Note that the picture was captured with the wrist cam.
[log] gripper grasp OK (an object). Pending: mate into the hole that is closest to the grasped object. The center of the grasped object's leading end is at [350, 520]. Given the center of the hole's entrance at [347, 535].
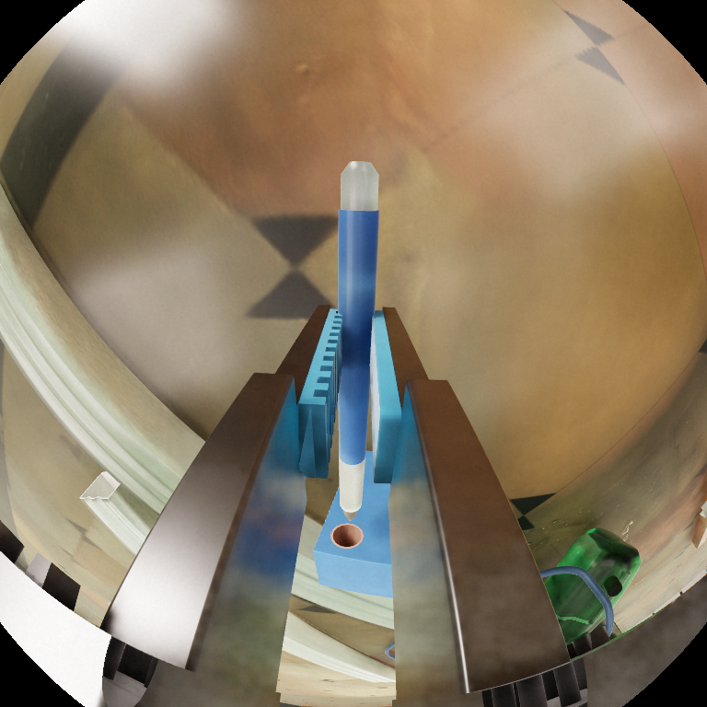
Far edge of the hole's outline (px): [346, 524]
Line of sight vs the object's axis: 29°
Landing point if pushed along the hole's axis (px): [350, 535]
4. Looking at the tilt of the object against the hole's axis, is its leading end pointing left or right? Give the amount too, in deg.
1° left
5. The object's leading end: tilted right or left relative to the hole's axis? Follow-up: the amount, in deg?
1° left
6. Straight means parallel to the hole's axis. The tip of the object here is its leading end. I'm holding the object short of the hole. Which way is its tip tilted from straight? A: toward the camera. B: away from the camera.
B
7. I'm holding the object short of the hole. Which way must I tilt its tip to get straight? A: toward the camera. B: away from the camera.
A
